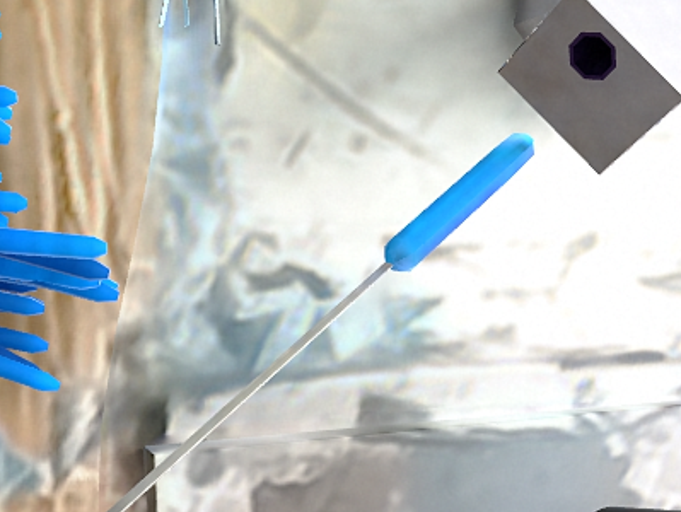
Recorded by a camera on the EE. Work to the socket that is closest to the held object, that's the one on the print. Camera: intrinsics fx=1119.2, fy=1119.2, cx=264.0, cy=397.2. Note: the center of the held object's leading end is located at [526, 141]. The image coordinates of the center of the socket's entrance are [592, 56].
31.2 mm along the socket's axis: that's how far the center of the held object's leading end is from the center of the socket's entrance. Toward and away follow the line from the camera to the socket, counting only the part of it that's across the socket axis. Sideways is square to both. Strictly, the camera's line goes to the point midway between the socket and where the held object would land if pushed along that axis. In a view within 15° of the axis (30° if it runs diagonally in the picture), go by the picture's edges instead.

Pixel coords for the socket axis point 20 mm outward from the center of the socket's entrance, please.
[544, 99]
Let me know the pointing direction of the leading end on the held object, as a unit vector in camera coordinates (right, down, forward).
[0.61, -0.56, 0.56]
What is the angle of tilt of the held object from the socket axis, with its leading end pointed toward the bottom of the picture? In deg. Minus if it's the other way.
1
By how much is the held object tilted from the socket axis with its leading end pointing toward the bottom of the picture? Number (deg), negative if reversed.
1
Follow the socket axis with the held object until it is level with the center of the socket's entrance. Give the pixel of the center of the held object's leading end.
[602, 70]
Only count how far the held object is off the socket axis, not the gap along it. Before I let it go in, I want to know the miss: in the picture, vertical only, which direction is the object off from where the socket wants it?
Down
